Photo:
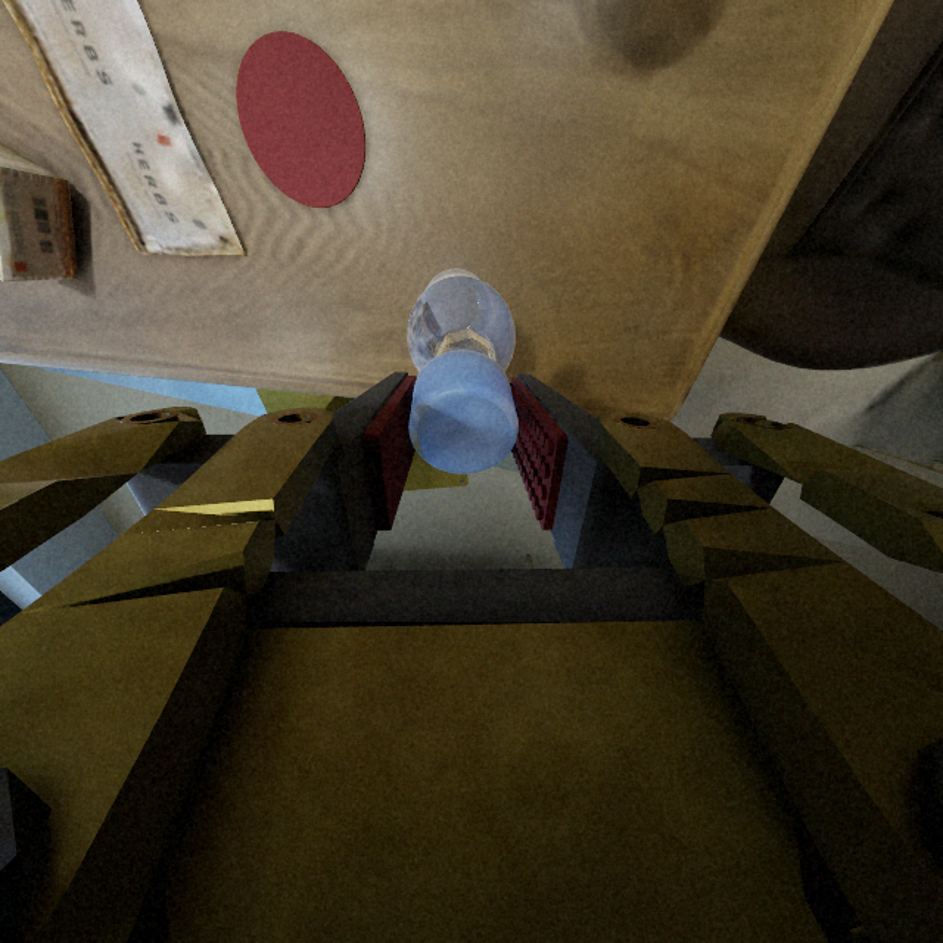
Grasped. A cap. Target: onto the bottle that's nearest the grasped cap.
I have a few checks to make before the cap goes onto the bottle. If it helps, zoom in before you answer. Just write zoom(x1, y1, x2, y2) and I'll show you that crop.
zoom(400, 330, 550, 480)
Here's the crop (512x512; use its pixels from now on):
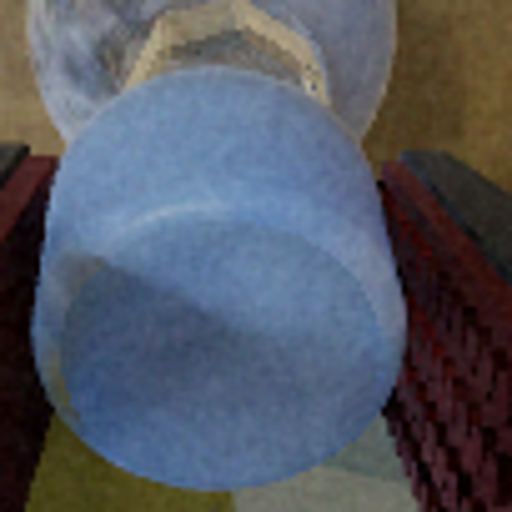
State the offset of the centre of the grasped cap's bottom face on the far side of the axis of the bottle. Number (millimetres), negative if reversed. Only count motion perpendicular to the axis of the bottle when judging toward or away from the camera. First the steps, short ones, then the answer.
Leading end at [215, 225], bottle at [230, 145]
Gap along the axis ≈ 26.7 mm
Pushed straight on, it lands at [209, 144]
Its miss has a component of 3.1 px closer to the camera
Scale that way ≈ 8.49 px/mm
Offset = 3.1 / 8.49 = 0.4 mm
=> -0.4
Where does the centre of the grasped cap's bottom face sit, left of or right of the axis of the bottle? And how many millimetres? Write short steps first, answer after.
Leading end at [215, 225], bottle at [230, 145]
Gap along the axis ≈ 26.7 mm
Pushed straight on, it lands at [209, 144]
Its miss has a component of 21.3 px left
Scale that way ≈ 8.43 px/mm
Offset = 21.3 / 8.43 = 2.5 mm
=> left, 2.5 mm
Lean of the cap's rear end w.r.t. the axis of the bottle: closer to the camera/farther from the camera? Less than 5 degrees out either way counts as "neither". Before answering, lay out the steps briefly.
If it were straight, the cap would be seen about 21° from end-on
It's seen about 29° from end-on
Its rear end leans 29 - 21 = 8° farther from the camera, so its leading end points closer to the camera
=> farther
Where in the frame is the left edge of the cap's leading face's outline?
[53, 241]
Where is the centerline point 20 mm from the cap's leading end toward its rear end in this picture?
[220, 346]
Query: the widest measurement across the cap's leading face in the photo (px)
328 px
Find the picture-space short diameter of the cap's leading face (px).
295 px
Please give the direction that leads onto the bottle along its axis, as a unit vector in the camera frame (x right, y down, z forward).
[-0.05, -0.56, 0.83]
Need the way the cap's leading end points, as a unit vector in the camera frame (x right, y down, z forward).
[-0.04, -0.68, 0.73]
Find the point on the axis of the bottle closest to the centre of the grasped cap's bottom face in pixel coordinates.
[241, 226]
